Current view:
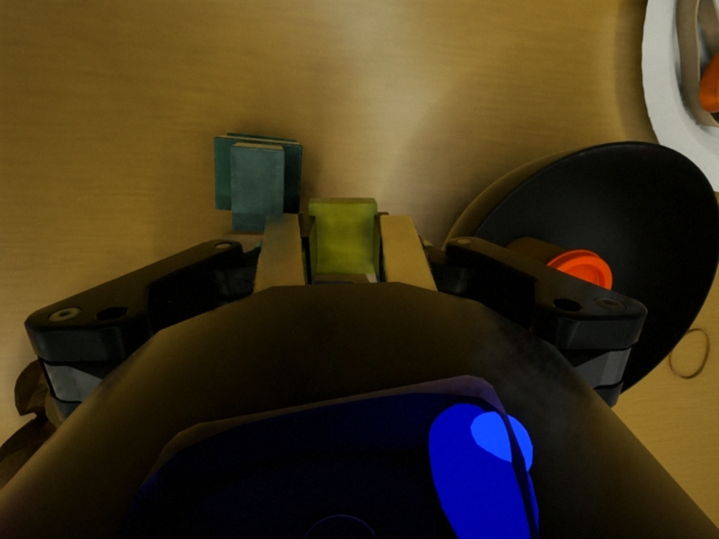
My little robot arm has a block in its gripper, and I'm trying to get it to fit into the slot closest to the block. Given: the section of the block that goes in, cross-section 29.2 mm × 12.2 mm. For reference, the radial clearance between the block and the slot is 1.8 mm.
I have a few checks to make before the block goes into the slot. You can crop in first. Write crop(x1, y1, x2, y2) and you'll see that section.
crop(230, 100, 470, 340)
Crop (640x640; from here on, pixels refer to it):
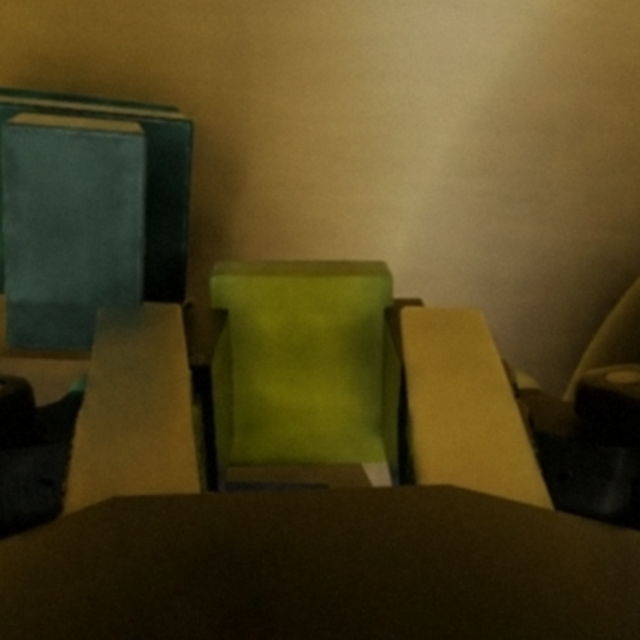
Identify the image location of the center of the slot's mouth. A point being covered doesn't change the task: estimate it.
(239, 500)
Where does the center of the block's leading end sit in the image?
(303, 455)
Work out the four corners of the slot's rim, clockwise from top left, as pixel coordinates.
(138, 479), (329, 483), (345, 522), (137, 519)
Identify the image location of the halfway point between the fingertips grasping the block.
(302, 359)
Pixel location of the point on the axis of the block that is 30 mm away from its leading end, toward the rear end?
(300, 283)
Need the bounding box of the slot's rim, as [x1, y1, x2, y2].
[137, 479, 345, 522]
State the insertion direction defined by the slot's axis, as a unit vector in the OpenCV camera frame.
[-0.09, 0.93, 0.35]
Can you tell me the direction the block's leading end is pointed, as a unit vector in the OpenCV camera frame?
[0.00, 0.93, 0.36]
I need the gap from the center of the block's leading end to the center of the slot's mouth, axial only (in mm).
4.7 mm
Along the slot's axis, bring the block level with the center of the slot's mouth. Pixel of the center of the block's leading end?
(301, 480)
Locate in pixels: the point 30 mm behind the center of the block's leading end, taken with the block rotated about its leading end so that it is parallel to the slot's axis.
(317, 283)
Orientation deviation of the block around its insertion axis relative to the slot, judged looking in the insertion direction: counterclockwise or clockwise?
clockwise
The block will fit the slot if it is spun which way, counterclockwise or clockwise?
counterclockwise
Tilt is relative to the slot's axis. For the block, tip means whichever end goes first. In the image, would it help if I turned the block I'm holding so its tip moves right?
No
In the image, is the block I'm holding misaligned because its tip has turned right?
Yes
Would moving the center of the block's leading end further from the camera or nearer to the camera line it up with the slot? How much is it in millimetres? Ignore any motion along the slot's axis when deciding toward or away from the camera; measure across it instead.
Nearer, 10.2 mm
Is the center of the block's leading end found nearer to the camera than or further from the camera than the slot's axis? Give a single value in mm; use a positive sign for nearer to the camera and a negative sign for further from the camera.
-10.2
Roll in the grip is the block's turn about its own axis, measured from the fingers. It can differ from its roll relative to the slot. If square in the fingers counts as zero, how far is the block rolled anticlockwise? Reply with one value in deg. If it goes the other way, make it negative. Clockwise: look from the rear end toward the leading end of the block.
0.3
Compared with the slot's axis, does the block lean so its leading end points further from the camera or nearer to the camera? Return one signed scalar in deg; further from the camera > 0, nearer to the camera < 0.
0.1
